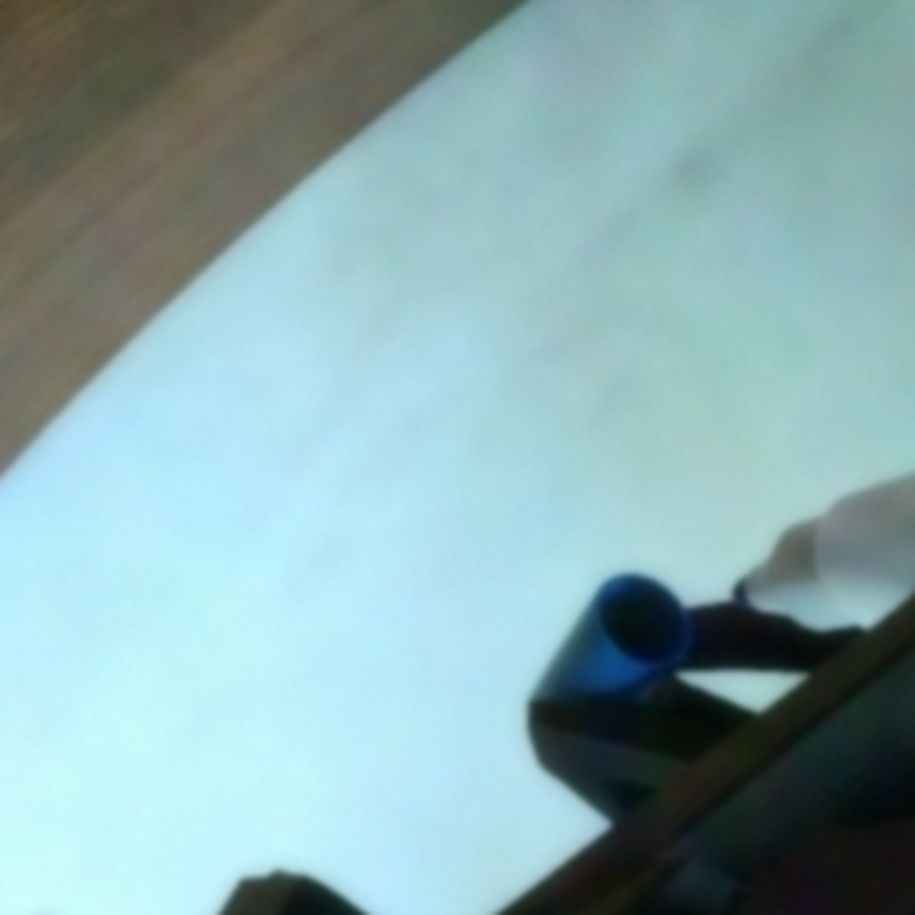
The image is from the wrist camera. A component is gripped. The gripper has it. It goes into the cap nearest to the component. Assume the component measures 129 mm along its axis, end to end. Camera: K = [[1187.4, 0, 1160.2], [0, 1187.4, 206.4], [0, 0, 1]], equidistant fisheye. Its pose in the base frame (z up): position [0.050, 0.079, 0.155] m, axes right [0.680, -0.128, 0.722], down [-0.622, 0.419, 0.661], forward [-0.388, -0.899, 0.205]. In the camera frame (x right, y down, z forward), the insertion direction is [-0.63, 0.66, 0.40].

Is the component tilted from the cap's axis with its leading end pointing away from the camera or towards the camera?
Away
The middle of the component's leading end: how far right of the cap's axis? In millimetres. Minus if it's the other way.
7
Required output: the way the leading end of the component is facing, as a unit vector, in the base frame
[-0.95, -0.21, -0.22]
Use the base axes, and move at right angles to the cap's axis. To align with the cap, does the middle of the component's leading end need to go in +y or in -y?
-y
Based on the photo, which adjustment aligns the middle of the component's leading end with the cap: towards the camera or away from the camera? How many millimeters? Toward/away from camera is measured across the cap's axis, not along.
4 mm away
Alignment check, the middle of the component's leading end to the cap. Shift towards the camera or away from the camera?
Away
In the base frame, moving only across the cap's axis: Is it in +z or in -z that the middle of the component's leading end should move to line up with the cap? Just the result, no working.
-z
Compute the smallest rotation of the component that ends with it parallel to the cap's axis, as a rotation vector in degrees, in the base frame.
[-1, 16, -12]
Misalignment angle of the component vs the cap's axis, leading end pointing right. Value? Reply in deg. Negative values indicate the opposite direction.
-17
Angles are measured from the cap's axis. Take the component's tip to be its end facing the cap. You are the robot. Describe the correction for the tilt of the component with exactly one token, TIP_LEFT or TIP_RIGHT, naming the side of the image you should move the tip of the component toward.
TIP_RIGHT
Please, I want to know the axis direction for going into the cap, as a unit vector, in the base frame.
[-1.00, 0.00, 0.06]
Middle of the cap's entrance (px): [643, 619]
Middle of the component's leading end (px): [736, 594]
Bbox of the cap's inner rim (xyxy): [599, 578, 686, 662]
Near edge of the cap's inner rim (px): [617, 648]
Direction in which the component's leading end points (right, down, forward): [-0.78, 0.36, 0.51]
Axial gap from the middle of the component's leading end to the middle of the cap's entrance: 24 mm
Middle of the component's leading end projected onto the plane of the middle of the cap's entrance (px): [668, 671]
